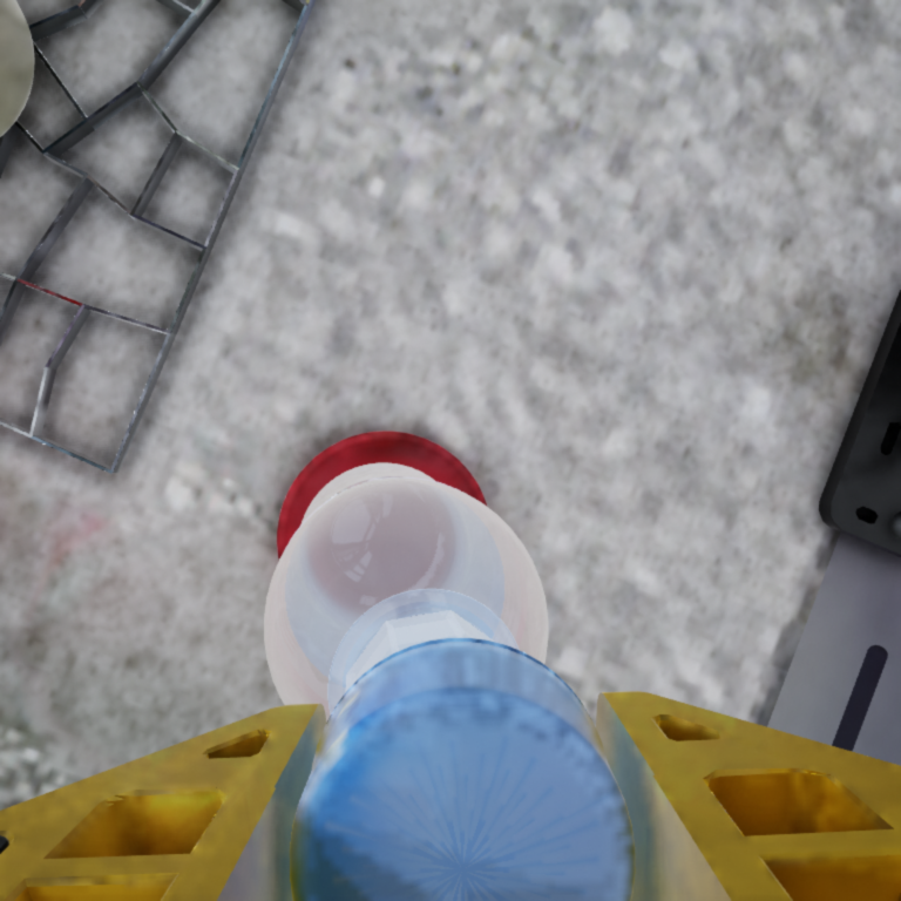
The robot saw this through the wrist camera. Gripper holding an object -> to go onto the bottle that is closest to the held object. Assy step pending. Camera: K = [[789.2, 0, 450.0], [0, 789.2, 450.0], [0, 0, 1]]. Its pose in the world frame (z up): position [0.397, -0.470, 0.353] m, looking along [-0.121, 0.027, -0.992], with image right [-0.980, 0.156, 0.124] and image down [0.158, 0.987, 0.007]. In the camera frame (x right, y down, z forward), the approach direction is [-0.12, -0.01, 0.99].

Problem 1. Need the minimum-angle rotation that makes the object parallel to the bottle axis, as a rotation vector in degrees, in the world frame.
[-2, -7, 0]
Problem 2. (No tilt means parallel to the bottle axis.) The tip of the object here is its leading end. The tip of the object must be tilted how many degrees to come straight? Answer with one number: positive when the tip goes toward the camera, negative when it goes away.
+3°
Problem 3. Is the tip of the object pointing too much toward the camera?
No
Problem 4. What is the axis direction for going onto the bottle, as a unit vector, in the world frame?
[0.00, 0.00, -1.00]
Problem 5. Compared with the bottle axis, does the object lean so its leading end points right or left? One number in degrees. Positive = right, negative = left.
7
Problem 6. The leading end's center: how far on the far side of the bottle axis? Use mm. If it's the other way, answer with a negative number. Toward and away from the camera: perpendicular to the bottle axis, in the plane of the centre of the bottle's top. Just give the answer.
-1.8
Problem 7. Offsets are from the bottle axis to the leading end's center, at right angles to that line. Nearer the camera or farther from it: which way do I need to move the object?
Farther from it.
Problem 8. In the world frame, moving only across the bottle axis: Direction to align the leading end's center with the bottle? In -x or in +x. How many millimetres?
0.1 mm +x
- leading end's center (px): (459,780)
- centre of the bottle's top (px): (440,730)
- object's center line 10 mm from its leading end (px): (461,822)
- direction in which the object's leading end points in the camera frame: [0.00, 0.01, 1.00]
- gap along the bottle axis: 20.8 mm
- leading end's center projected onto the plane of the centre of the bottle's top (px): (439,716)
